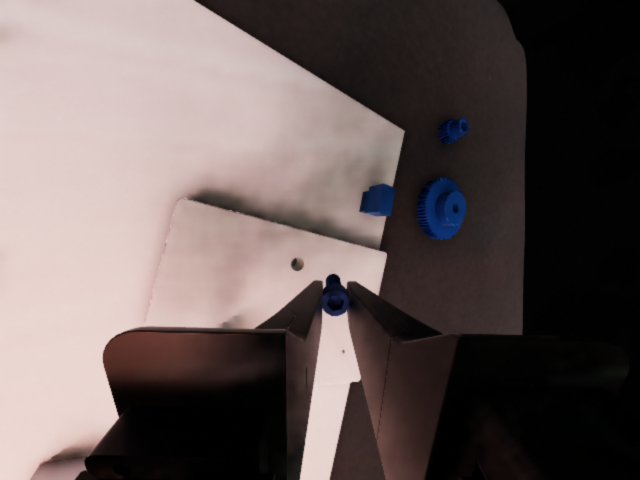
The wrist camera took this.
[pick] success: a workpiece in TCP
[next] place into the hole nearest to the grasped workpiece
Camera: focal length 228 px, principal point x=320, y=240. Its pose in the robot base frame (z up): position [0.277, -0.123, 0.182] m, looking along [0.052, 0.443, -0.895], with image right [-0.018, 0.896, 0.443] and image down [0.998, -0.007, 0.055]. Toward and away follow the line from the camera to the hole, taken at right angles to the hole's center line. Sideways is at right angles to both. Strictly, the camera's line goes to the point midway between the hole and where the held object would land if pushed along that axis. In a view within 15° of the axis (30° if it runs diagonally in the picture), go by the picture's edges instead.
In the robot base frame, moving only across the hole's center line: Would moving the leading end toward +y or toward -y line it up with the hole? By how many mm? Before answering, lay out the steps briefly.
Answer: Move toward the bottom of the picture ≈ -0.6 mm, along [0.91, -0.42, 0.00]
Move away from the viewer ≈ -10.3 mm, along [0.42, 0.91, 0.00]
y: -0.6 × -0.42 + -10.3 × 0.91 = -9.1 mm
So: 9.1 mm -y

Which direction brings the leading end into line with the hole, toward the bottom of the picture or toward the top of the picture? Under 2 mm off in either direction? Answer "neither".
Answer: neither

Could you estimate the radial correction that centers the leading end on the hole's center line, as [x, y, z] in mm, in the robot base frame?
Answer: [-4.9, -9.1, 0.0]

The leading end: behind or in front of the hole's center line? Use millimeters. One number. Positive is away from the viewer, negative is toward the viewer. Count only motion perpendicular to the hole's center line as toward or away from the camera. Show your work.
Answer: Leading end at x=333, y=280, hole at x=297, y=264
Gap along the axis ≈ 31.7 mm
Pushed straight in, it lands at x=310, y=270
Its miss has a component of 13.9 px away from the viewer
Scale that way ≈ 1.35 px/mm
Offset = 13.9 / 1.35 = 10.3 mm
So: +10.3

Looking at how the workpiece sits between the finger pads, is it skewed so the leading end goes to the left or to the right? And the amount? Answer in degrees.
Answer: 1 degree right

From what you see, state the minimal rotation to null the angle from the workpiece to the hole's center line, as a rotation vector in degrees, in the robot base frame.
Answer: [-27, -7, 0]

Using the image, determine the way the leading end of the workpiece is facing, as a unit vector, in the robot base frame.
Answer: [-0.12, 0.45, -0.88]

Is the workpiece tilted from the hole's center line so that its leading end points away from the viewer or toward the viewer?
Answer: away

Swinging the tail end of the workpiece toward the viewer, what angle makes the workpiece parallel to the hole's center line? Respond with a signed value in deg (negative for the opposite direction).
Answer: -22

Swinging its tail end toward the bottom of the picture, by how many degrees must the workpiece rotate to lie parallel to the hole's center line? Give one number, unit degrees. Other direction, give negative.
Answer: -18

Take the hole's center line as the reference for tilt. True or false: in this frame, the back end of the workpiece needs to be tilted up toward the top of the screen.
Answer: True

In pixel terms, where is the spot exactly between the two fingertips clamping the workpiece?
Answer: x=332, y=291

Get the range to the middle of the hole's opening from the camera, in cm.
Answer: 15.3 cm

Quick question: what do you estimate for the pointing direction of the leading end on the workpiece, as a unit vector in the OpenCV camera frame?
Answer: [0.02, -0.18, 0.98]

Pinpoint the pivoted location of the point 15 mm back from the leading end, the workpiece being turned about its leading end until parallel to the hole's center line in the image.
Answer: x=347, y=286

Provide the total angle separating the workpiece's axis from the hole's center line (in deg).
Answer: 28
